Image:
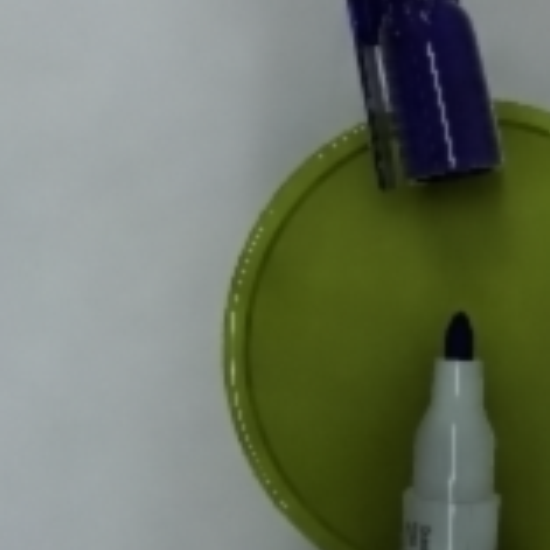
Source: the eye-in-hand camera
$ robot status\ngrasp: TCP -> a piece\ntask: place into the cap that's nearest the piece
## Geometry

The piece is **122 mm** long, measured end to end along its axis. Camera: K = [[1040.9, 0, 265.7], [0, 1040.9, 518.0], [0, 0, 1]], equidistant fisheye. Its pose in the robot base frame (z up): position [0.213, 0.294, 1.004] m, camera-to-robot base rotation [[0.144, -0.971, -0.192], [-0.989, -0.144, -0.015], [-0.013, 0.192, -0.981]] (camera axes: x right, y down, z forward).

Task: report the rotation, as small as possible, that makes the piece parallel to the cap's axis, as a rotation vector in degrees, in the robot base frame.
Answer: [0, 1, 12]
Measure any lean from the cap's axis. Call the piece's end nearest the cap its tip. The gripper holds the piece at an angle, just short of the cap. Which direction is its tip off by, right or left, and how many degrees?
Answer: Right, 12 degrees
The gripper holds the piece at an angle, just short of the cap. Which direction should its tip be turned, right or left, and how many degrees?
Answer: Left, 12 degrees
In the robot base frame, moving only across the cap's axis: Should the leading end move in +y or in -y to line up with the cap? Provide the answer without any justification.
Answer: -y
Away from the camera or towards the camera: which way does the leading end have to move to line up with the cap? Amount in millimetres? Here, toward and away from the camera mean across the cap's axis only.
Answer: Can't tell exactly from this view: probably between 10.0 mm towards and 13.0 mm away. I'd look again from closer, or from another side.
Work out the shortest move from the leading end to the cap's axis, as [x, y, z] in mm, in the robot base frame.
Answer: [1.0, -2.9, -0.1]
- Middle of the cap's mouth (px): x=455, y=174
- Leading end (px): x=460, y=311
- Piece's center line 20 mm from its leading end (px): x=454, y=439
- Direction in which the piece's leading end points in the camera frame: [0.02, -0.98, -0.21]
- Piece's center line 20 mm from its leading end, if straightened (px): x=481, y=438
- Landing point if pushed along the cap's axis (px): x=436, y=177
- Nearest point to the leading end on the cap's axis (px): x=479, y=307
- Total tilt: 12°
